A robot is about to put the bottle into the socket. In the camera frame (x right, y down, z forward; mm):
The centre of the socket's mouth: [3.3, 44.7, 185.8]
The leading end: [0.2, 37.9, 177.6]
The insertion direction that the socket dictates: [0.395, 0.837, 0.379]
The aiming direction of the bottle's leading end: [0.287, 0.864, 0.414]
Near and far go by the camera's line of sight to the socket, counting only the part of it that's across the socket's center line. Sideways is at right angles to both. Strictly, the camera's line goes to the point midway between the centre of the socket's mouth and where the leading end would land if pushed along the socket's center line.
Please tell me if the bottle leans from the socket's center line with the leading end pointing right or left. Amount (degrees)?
Left, 6.0°

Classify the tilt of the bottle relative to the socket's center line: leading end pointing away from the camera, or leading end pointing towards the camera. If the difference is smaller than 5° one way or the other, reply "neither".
neither

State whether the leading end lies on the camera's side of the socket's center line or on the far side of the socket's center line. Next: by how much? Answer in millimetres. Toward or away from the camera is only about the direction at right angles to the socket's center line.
Camera's side, 5 mm
